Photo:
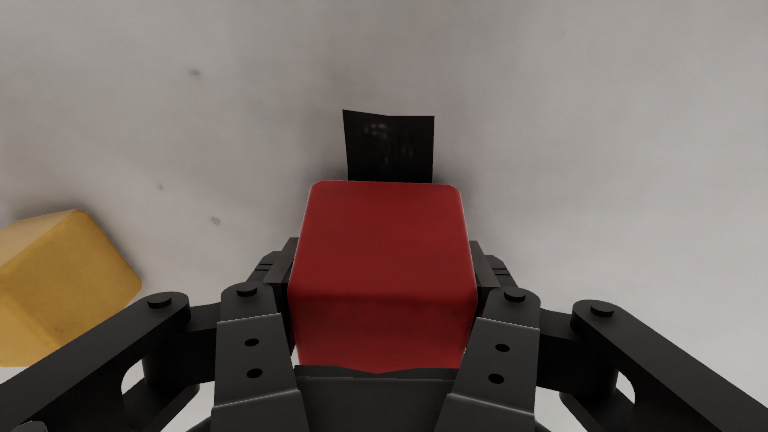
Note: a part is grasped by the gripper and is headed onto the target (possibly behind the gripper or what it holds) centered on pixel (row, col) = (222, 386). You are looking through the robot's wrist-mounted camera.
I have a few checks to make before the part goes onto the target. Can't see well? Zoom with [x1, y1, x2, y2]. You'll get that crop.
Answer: [170, 10, 540, 380]
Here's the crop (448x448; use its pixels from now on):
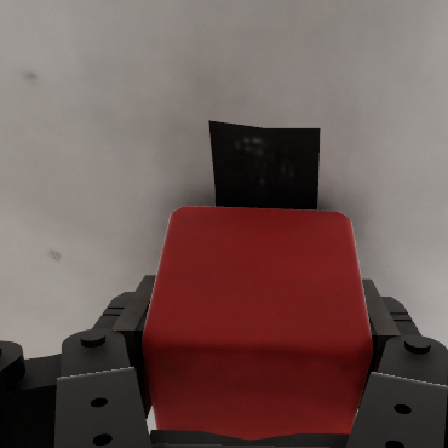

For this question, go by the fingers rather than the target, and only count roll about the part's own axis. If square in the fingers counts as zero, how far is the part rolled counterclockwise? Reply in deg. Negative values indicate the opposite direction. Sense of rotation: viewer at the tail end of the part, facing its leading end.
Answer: -1

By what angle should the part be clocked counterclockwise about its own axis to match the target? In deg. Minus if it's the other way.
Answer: +1

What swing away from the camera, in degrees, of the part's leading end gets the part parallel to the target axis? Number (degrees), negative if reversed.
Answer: +2

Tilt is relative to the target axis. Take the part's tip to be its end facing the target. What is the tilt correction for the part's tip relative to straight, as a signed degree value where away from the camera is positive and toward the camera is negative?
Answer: +2°

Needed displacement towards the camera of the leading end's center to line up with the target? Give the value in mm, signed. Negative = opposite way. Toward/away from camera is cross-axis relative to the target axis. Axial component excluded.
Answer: -1

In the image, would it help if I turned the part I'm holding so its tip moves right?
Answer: Yes

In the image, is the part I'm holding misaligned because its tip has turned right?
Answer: No

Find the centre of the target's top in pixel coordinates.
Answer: [262, 257]

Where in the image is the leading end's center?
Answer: [258, 269]

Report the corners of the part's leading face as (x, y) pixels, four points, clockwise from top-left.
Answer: [171, 201], [350, 208], [330, 324], [182, 319]

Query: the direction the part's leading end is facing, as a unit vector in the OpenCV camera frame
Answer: [0.02, -0.66, 0.75]

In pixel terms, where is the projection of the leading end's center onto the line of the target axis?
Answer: [257, 270]

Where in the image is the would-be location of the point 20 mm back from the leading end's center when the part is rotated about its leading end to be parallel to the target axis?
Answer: [243, 314]

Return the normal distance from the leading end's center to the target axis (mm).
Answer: 1
